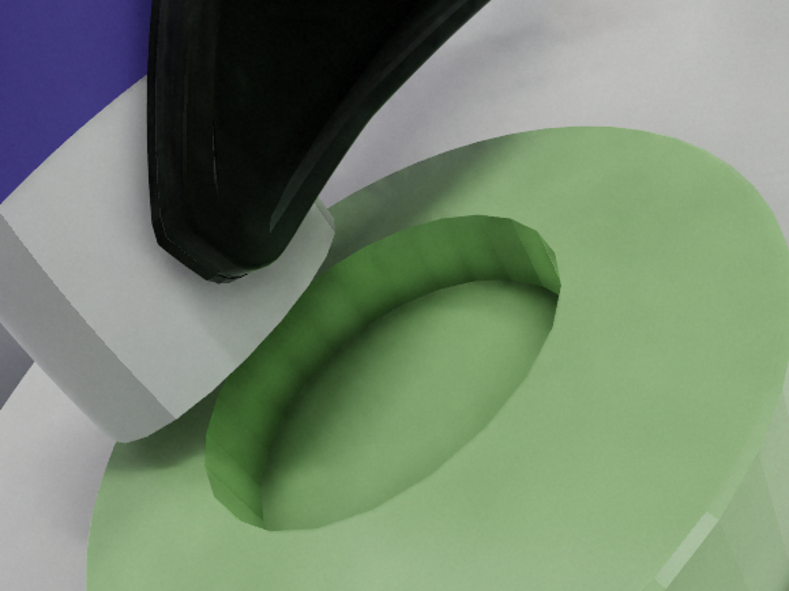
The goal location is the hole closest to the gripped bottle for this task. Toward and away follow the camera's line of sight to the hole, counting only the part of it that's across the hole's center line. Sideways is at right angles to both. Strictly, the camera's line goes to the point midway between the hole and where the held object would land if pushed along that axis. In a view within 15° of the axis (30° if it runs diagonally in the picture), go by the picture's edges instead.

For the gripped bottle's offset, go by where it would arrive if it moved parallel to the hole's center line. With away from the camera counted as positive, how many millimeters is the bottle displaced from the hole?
29 mm
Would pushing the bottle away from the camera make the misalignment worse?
Yes
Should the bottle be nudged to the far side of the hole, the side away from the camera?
No
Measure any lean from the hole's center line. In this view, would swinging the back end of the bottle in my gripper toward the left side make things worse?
Yes
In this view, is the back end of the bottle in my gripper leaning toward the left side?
Yes
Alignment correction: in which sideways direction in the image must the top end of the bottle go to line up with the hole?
Right
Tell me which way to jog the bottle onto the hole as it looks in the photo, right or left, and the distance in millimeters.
Right, 15 millimeters
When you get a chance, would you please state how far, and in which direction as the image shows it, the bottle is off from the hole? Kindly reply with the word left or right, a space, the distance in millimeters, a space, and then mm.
left 15 mm
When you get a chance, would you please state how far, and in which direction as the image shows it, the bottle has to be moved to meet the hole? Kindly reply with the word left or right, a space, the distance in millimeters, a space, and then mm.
right 15 mm
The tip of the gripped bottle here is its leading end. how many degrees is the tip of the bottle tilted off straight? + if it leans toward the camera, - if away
+3.6°
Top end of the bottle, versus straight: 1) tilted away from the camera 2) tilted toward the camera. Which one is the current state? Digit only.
1
